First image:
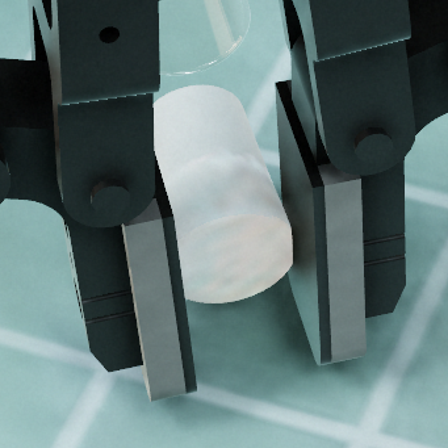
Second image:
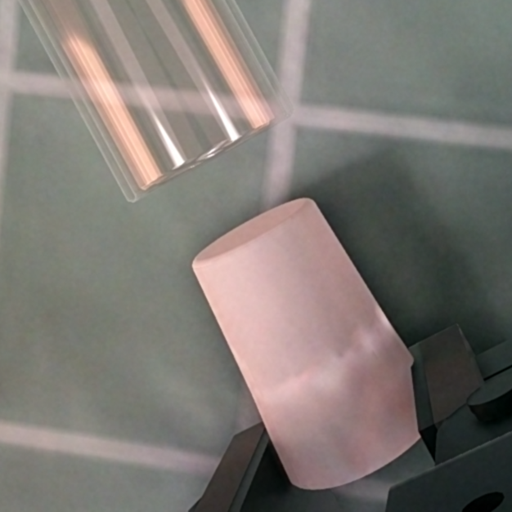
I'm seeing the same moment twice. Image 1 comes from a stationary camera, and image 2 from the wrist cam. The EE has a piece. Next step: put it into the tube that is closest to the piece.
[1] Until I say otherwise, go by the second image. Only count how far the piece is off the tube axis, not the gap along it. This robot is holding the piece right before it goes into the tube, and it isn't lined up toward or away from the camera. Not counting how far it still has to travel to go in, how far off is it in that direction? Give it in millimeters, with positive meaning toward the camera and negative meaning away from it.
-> -10.4 mm

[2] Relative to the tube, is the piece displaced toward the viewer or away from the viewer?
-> Away from the viewer

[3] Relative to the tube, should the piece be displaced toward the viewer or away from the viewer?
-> Toward the viewer

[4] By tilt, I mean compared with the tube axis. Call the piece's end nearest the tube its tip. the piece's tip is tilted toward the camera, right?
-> yes
